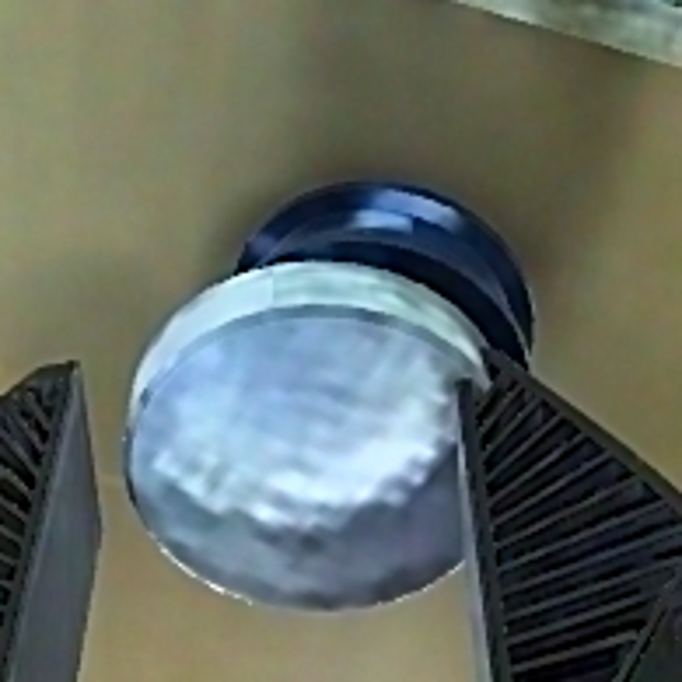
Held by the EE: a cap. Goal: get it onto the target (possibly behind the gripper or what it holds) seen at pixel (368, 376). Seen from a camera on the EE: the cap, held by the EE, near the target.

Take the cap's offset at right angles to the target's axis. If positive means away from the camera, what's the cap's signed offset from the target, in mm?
+1.0 mm
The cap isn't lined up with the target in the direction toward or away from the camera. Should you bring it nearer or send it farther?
Nearer
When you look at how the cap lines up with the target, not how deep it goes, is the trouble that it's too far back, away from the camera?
Yes
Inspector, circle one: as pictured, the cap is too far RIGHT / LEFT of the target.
Left
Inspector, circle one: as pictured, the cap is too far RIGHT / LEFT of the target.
Left
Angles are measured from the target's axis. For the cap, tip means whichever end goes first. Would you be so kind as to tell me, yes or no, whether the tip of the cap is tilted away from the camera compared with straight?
Yes
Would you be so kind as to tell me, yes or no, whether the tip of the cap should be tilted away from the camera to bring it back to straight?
No
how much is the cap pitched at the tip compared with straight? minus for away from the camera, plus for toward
-2°
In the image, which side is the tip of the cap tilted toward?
Left
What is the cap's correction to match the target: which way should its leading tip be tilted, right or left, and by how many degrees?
Right, 9 degrees
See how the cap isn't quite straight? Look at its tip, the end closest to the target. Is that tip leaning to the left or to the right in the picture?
Left
